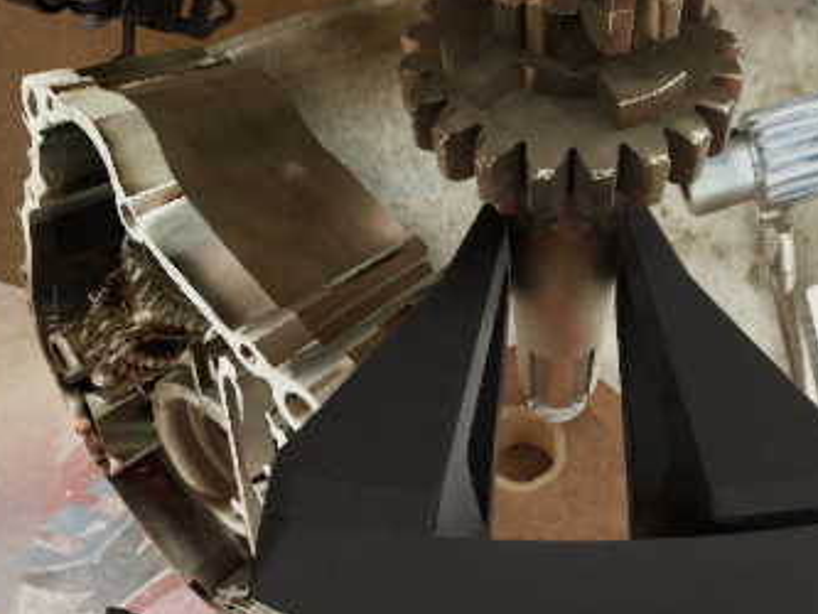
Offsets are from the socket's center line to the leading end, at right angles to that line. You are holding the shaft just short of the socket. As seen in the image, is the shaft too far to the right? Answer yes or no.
Yes
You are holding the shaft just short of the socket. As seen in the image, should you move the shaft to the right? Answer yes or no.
No
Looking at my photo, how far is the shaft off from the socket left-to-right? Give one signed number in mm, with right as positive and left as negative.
+11.0 mm
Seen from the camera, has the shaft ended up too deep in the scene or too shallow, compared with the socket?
Too deep
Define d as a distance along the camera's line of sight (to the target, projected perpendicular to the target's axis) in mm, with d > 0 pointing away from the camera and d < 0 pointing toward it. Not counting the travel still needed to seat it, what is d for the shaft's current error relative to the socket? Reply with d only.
9.7
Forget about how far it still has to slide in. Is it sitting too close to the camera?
No
